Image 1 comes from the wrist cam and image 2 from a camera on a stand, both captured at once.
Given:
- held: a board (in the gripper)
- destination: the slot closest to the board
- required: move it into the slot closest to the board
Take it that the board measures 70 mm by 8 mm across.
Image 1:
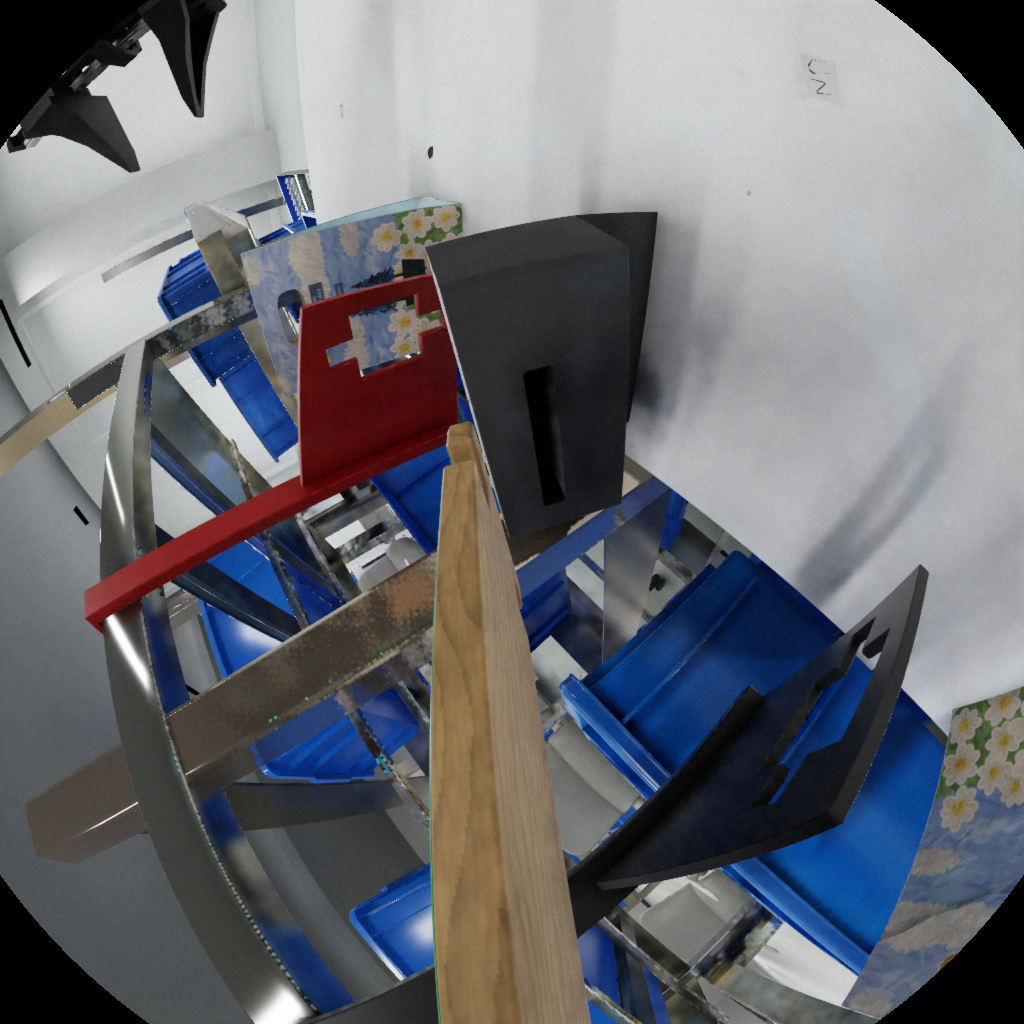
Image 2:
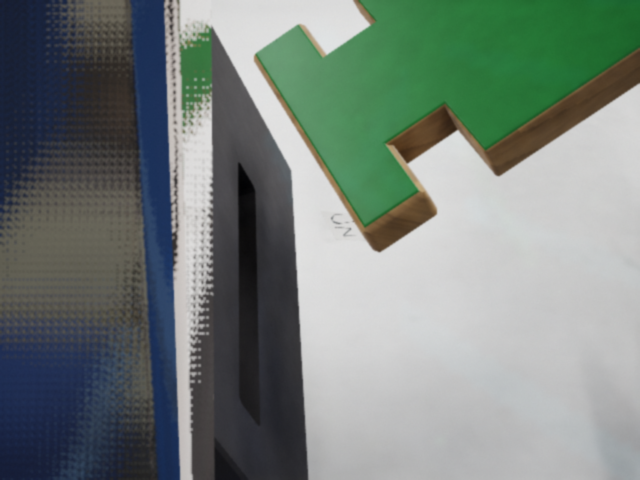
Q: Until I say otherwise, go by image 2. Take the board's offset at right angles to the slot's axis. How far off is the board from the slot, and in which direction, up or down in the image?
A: 24 mm up
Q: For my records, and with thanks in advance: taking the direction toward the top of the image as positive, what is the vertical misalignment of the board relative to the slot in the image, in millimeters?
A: +24 mm
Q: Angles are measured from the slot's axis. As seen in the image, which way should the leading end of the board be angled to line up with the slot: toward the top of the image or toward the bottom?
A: top
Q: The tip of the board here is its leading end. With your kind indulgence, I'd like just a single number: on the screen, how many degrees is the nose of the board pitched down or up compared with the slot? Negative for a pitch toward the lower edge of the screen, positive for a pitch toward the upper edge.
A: -16°
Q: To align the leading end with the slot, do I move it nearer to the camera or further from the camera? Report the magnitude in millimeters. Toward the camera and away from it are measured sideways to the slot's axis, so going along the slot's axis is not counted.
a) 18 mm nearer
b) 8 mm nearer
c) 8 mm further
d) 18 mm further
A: d
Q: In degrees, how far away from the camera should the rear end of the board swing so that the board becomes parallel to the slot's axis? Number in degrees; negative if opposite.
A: -9
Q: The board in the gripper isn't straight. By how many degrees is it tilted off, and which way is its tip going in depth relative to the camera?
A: 9°, tip toward the camera
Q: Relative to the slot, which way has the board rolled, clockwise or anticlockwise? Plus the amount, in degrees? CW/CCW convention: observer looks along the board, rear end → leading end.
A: 0°
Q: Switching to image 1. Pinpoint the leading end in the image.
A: x=487, y=515
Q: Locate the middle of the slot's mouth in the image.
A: x=548, y=446
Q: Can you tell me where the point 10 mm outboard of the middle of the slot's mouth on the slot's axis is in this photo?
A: x=556, y=463
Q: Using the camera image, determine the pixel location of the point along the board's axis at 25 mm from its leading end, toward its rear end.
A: x=491, y=563
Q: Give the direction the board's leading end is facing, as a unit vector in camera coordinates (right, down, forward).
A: [-0.10, -0.56, 0.82]
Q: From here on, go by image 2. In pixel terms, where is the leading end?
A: x=307, y=146
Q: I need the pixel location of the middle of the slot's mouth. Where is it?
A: x=248, y=282
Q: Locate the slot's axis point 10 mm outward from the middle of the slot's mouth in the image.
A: x=289, y=270
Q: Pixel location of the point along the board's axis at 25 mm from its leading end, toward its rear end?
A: x=409, y=76
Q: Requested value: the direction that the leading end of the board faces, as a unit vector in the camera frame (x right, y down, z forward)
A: [-0.83, 0.55, 0.06]
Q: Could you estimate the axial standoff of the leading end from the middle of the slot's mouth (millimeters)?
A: 26
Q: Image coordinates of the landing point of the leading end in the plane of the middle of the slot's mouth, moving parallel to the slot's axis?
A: x=191, y=184
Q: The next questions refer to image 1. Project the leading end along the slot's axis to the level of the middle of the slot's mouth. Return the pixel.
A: x=472, y=462
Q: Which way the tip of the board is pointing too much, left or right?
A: It points too much to the right.
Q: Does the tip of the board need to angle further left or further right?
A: Further left
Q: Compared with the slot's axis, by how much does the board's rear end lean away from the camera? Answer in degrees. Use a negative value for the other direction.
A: -18
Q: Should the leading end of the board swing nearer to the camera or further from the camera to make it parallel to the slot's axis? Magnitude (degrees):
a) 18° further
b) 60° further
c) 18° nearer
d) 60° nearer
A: c
